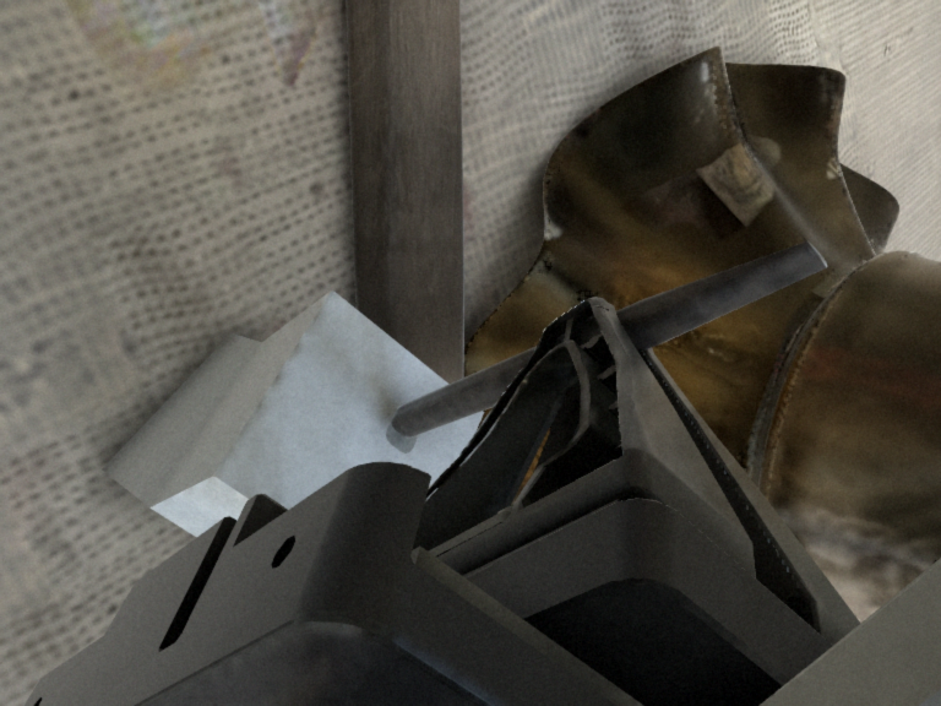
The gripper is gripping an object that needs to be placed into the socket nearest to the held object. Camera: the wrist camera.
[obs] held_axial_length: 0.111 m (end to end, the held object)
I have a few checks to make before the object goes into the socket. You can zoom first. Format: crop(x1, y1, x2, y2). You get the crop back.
crop(350, 340, 510, 500)
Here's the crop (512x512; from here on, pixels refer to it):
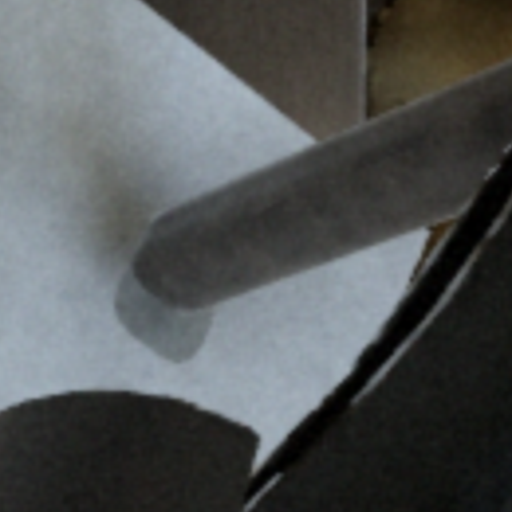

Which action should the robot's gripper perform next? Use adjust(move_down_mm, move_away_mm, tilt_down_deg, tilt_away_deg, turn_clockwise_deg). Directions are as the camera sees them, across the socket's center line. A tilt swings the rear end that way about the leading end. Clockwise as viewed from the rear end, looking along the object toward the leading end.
adjust(2.6, 0.3, -1, 0, 0)
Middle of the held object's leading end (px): x=170, y=265
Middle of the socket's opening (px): x=167, y=302
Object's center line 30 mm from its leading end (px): x=406, y=169
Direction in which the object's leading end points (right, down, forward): [-0.60, 0.28, 0.75]
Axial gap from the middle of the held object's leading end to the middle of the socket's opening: 3 mm
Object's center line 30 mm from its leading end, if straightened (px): x=403, y=165
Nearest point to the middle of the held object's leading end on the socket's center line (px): x=185, y=294
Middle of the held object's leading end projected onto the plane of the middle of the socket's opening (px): x=151, y=273
